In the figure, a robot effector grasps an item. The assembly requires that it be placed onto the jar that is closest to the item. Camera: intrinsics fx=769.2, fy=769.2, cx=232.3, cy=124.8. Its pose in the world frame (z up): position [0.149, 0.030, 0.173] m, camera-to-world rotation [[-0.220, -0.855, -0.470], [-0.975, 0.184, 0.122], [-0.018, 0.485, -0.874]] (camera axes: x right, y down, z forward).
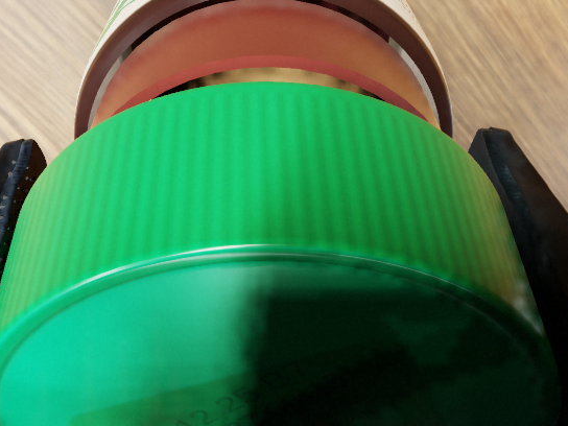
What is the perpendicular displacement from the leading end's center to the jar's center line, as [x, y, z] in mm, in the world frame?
[0.5, -0.9, 0.0]

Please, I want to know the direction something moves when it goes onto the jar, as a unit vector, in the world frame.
[0.00, 0.00, -1.00]

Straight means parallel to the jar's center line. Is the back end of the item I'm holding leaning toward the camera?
No.

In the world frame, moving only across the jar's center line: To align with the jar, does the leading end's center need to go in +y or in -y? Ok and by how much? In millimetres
-y, 0.9 mm

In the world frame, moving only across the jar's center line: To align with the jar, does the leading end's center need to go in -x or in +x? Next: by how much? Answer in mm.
+x, 0.5 mm

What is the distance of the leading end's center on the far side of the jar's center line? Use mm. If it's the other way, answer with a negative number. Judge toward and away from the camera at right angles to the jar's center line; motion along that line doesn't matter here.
+0.7

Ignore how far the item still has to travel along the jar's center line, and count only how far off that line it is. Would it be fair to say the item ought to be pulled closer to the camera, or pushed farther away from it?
pulled

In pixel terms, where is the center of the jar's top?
(264, 237)

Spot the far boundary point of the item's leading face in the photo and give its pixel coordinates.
(263, 405)

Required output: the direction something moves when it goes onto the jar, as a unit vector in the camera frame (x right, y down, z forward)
[0.02, -0.49, 0.87]

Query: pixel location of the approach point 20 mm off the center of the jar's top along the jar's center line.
(267, 335)

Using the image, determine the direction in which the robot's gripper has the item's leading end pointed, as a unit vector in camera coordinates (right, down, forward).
[0.01, -0.64, 0.77]

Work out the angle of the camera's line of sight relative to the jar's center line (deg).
37°

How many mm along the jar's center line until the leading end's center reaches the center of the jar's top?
7.7 mm

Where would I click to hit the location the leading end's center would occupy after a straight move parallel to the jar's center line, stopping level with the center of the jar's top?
(259, 241)
